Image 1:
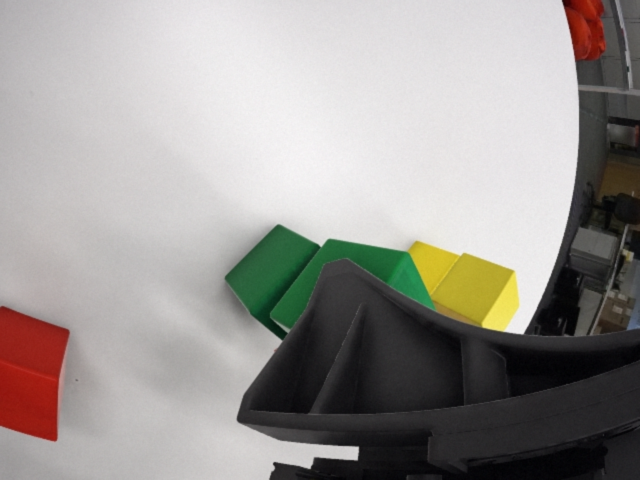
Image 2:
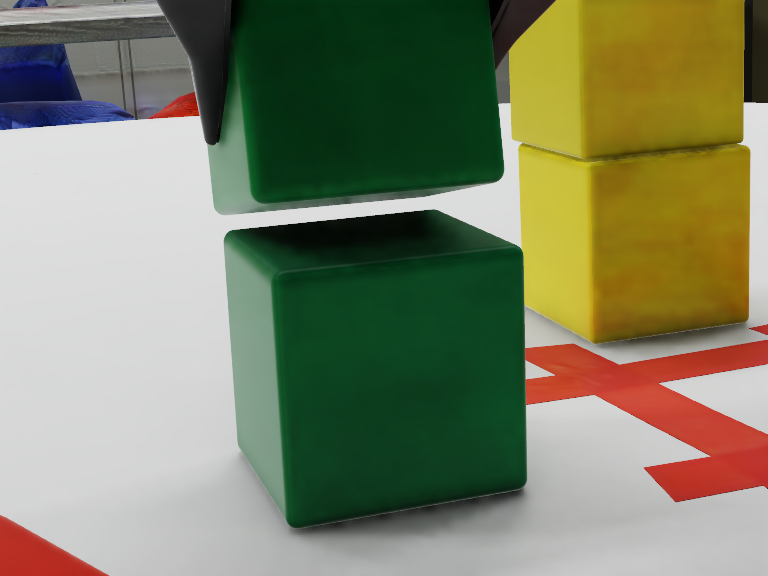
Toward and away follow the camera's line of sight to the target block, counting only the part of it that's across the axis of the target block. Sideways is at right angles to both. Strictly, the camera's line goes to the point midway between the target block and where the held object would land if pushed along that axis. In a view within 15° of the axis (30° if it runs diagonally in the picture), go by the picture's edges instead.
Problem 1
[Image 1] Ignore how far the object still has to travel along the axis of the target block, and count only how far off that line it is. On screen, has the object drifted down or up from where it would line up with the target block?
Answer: Up
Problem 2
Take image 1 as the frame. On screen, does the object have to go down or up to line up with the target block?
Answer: Down
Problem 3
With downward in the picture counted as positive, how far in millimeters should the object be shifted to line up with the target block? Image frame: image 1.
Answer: +6 mm
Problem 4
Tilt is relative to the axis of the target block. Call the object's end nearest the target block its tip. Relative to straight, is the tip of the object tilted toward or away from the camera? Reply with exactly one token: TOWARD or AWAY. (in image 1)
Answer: TOWARD
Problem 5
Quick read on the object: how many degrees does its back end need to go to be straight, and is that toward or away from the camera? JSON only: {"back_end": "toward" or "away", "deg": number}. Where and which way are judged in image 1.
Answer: {"back_end": "toward", "deg": 2}
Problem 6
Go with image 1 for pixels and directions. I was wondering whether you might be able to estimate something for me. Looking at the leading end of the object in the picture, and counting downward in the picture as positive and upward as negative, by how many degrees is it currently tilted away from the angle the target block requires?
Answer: +12°
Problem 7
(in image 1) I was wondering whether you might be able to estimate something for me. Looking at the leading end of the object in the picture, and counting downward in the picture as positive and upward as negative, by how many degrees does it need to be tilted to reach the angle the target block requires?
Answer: -12°
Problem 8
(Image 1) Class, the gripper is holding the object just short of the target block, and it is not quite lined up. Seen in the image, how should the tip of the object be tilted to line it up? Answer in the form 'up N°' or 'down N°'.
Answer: up 12°
